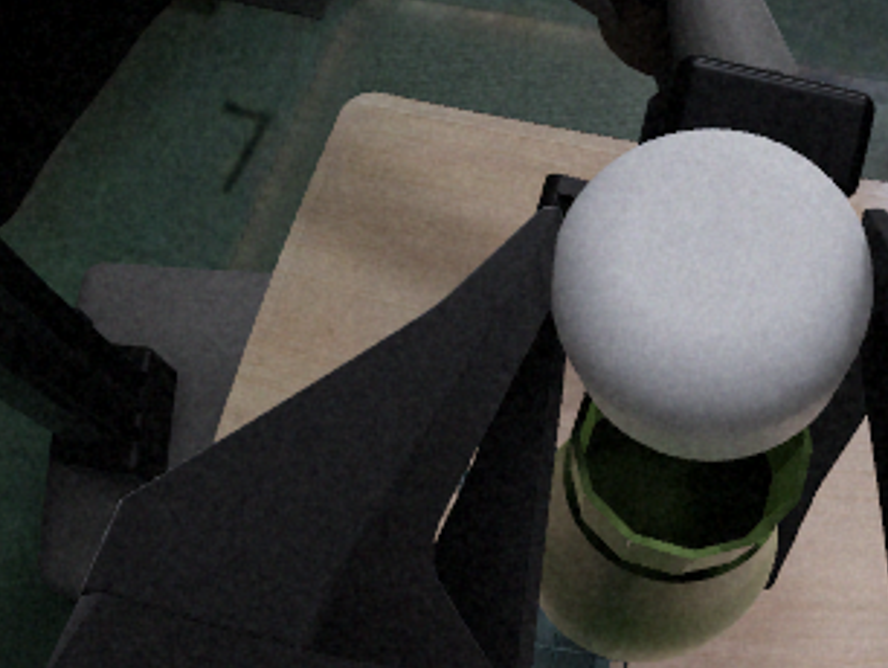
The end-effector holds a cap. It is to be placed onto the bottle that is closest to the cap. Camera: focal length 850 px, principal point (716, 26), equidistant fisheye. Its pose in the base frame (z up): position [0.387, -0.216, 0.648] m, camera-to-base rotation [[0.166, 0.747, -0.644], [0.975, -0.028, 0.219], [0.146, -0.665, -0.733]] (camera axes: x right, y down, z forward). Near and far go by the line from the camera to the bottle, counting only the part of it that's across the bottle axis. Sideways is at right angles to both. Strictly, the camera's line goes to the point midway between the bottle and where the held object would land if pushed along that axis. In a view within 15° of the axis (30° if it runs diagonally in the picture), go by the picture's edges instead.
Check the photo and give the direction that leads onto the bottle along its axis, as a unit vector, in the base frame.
[0.00, 0.00, -1.00]
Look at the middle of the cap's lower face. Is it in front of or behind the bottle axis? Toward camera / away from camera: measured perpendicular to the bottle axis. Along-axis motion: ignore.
Behind
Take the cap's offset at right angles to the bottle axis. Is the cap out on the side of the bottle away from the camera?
Yes
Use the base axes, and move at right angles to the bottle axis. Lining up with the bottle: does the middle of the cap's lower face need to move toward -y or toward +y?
-y
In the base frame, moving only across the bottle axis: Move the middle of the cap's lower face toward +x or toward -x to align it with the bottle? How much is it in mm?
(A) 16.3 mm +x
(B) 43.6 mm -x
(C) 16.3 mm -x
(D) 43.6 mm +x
A
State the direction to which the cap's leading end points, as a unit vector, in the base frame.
[-0.05, 0.13, -0.99]
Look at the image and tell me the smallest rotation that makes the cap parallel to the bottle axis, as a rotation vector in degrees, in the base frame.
[-8, -3, 0]
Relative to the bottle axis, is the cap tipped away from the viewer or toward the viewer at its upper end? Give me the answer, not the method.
Toward
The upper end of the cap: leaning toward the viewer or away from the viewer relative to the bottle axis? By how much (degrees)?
Toward, 7°
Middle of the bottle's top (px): (693, 441)
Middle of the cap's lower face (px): (710, 323)
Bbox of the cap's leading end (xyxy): [569, 197, 851, 461]
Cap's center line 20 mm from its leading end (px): (713, 277)
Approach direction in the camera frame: [-0.15, 0.66, 0.73]
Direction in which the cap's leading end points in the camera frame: [-0.02, 0.61, 0.79]
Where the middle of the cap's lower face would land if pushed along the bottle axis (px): (703, 343)
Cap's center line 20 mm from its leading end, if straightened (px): (732, 267)
